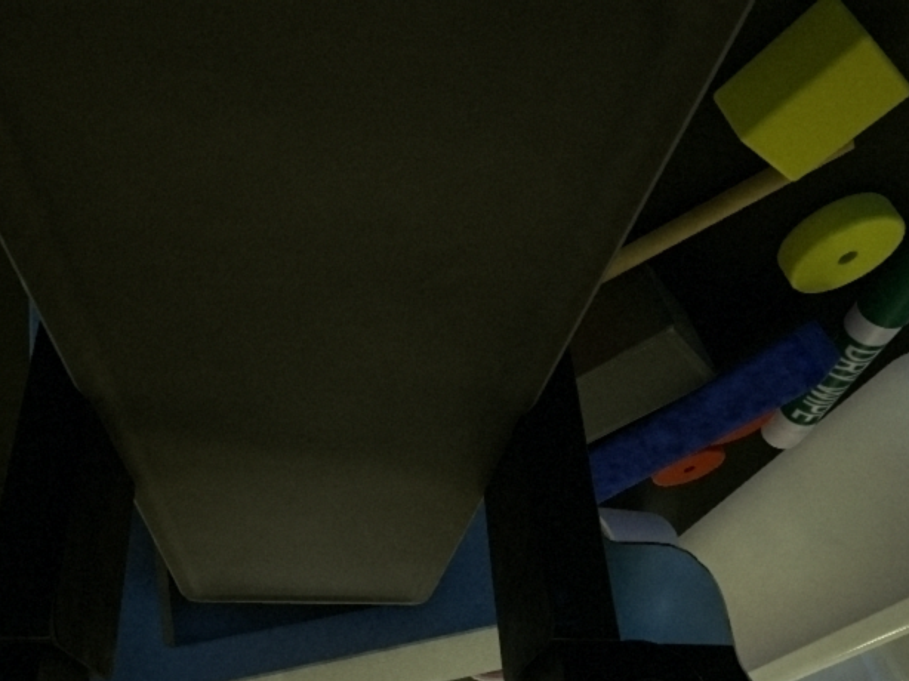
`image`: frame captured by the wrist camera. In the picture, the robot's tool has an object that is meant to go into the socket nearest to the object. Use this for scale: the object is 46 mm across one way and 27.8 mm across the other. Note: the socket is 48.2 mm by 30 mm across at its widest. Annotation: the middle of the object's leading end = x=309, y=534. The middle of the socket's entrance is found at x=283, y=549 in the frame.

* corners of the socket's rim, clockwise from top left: x=150, y=501, x=385, y=463, x=420, y=598, x=164, y=649
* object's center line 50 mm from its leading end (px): x=312, y=415
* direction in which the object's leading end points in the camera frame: [-0.10, 0.45, 0.89]
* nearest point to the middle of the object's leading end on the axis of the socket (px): x=282, y=543
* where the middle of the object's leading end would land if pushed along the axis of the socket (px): x=309, y=539

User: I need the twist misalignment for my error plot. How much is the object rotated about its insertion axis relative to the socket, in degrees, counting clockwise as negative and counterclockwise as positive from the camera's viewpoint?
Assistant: -12°

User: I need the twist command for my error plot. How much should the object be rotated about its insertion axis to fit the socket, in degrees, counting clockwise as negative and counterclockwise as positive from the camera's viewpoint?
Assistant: 12°

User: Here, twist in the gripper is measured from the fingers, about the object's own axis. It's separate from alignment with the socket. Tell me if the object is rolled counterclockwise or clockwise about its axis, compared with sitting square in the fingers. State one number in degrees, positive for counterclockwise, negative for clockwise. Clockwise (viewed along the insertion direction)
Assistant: -1

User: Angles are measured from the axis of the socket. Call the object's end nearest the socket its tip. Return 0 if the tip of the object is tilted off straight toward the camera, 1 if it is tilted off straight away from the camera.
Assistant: 1

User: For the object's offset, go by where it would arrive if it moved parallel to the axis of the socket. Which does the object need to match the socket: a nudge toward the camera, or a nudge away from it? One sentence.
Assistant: It needs a nudge toward the camera.

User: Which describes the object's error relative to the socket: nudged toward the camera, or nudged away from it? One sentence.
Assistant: It's nudged away from the camera.

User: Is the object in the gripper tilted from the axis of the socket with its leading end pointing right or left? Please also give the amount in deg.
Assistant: 0°

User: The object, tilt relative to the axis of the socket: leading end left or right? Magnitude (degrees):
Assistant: 0°

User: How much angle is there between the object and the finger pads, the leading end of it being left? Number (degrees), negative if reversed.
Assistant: 0
